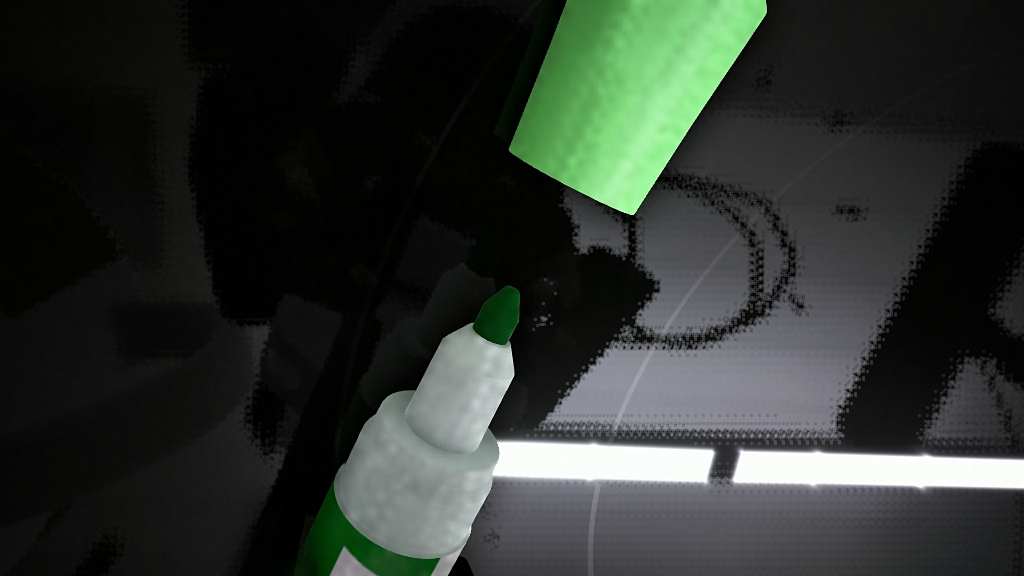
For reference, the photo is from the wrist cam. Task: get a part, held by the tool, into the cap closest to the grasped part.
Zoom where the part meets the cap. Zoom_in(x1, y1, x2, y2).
zoom_in(290, 0, 840, 550)
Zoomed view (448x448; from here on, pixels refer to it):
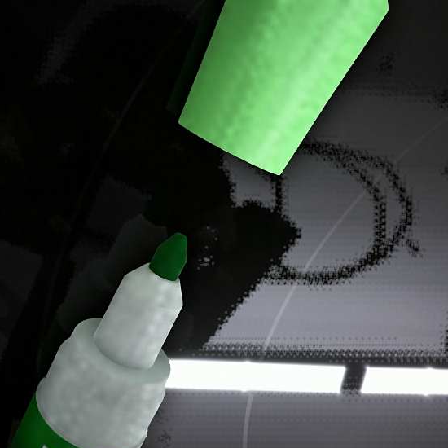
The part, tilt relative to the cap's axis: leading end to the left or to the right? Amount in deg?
0°
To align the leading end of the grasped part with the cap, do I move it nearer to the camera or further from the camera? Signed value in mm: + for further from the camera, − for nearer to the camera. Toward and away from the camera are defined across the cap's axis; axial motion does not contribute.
+1.9
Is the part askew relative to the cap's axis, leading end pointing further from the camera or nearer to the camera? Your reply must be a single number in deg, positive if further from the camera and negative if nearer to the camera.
+1
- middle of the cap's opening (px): (229, 148)
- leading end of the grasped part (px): (181, 235)
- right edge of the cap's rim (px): (275, 172)
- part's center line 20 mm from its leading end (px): (121, 353)
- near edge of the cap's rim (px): (227, 151)
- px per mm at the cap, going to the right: 7.5
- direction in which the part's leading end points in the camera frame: [0.44, -0.87, -0.24]
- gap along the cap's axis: 13.1 mm
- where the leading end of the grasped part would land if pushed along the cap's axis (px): (227, 148)
